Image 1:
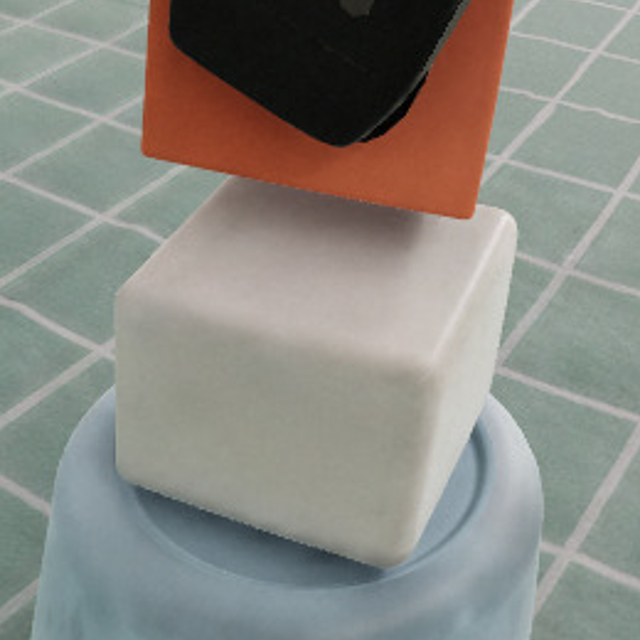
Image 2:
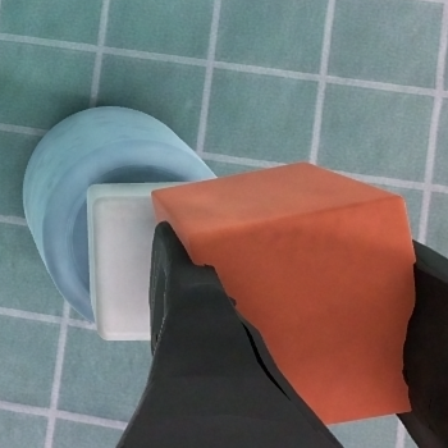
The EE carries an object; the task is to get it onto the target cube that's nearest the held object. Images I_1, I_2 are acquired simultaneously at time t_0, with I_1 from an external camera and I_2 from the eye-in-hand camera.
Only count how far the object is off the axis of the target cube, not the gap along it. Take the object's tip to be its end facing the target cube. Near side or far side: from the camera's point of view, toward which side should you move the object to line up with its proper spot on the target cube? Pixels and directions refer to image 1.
Near side

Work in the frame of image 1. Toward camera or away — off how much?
16.6 mm away from the camera.

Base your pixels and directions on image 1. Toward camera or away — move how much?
16.6 mm toward the camera.

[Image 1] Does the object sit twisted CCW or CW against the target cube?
It sits twisted 9.6° CCW.

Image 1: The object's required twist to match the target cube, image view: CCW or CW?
CW

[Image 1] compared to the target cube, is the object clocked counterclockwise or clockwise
counterclockwise

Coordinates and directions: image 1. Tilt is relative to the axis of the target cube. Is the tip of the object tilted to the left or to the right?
The tip is tilted to the left.

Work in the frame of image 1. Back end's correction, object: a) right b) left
b
